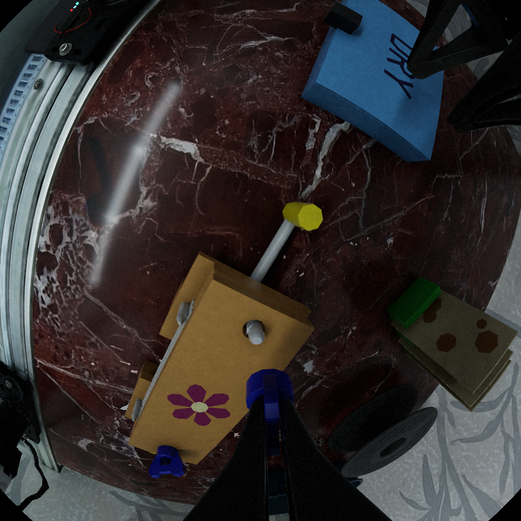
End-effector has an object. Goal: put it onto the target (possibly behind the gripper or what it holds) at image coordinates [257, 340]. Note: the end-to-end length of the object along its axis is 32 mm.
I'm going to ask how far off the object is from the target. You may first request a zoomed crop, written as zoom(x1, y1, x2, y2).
zoom(190, 320, 340, 470)
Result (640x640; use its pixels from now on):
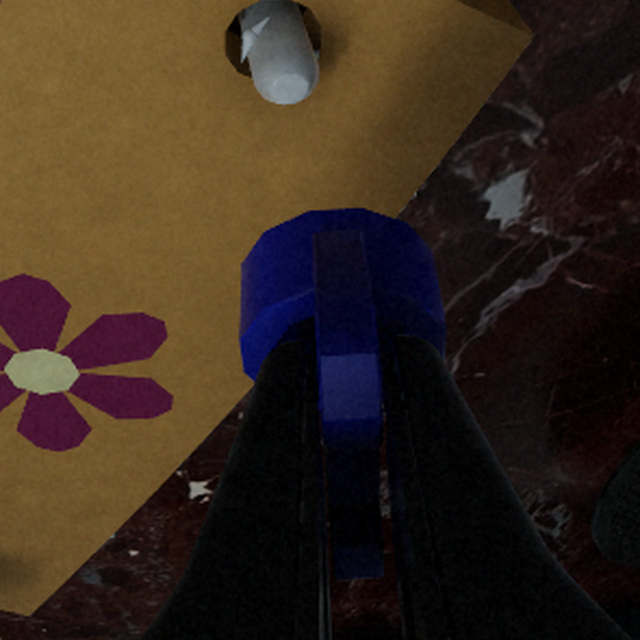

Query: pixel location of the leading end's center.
(337, 272)

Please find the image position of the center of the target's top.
(290, 89)

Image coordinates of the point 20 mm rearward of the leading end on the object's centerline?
(348, 411)

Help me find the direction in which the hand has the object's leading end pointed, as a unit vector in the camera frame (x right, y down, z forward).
[-0.02, -0.28, 0.96]

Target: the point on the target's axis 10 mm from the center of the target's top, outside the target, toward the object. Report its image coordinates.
(303, 132)

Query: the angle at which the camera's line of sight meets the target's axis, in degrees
36

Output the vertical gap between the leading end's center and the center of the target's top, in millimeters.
32

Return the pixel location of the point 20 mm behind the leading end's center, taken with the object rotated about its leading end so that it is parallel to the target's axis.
(378, 407)

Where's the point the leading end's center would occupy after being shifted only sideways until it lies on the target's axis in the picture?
(338, 249)

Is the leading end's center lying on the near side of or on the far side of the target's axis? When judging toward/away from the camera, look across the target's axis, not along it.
Far side

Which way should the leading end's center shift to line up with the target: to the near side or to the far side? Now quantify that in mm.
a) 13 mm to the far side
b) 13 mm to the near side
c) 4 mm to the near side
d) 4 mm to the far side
c

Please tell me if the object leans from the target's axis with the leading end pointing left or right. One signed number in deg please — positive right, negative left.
+8

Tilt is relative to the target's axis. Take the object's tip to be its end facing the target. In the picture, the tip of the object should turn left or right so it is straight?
left
